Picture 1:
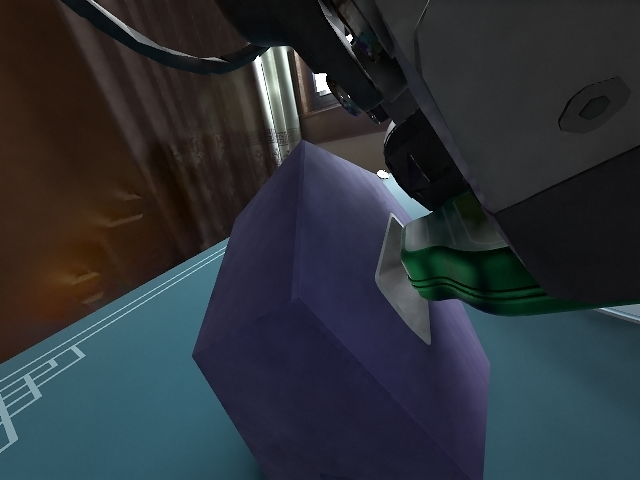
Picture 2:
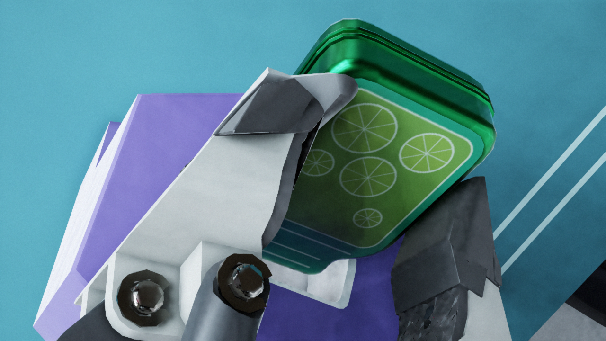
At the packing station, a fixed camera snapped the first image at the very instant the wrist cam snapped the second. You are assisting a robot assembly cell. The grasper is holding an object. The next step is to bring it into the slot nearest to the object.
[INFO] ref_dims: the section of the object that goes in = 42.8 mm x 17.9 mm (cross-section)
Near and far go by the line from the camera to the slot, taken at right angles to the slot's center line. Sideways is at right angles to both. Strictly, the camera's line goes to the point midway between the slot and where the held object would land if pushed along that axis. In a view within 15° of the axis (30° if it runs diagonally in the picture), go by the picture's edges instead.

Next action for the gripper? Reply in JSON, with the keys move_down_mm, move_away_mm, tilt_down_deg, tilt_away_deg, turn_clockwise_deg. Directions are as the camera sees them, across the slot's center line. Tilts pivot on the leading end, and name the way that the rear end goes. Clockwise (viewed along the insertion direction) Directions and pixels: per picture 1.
{"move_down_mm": 0.2, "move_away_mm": 0.9, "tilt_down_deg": -11, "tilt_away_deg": -6, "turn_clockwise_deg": 2}
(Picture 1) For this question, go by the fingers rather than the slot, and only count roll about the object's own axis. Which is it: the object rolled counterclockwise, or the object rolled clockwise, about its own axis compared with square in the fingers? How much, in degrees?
1° counterclockwise
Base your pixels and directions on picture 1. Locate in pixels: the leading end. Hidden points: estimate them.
(407, 261)
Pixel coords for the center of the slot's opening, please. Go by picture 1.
(406, 262)
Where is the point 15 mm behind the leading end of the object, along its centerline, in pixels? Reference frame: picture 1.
(457, 248)
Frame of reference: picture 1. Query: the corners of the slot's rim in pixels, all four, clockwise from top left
(392, 214), (422, 251), (428, 341), (377, 282)
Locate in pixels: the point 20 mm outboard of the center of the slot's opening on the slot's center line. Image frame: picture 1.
(468, 232)
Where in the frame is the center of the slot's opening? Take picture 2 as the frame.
(273, 239)
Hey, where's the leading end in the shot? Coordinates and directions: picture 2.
(276, 241)
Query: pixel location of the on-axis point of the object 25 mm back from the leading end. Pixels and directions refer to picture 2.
(326, 184)
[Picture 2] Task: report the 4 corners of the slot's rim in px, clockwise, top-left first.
(202, 173), (351, 236), (343, 305), (182, 244)
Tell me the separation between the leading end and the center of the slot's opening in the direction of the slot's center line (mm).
0.7
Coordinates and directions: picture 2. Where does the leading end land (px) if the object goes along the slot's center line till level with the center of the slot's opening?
(275, 242)
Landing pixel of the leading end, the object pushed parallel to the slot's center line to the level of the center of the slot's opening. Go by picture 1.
(405, 262)
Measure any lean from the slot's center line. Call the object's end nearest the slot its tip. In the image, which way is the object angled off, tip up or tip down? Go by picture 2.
Tip down
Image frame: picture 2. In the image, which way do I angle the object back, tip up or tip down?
Tip up
